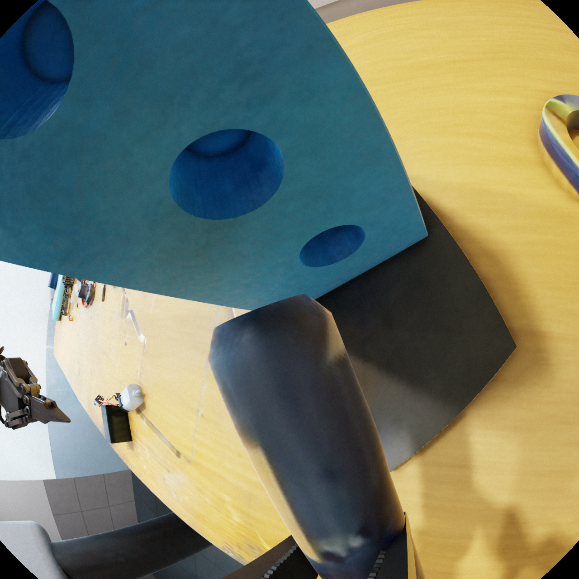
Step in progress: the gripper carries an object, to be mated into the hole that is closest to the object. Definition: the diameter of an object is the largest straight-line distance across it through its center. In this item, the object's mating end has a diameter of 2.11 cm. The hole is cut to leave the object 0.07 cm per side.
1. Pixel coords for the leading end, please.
(260, 312)
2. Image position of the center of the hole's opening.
(228, 180)
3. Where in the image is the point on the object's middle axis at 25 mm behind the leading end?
(316, 451)
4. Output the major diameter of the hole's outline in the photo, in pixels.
118 px
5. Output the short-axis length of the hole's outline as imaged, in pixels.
88 px
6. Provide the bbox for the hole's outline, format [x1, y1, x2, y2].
[169, 129, 284, 219]
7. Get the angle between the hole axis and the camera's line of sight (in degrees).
40.5°
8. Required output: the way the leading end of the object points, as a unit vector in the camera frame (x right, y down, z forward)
[-0.36, -0.92, 0.14]
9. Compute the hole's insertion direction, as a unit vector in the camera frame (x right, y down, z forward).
[-0.29, -0.87, 0.39]
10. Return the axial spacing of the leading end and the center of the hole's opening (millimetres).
25.1 mm
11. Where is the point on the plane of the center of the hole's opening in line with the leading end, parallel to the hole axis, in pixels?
(231, 200)
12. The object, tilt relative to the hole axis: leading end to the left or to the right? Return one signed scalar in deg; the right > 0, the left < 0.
-4.9
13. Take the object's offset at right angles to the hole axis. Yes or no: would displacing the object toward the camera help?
Yes
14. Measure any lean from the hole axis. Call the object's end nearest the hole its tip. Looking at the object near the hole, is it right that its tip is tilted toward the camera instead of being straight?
Yes
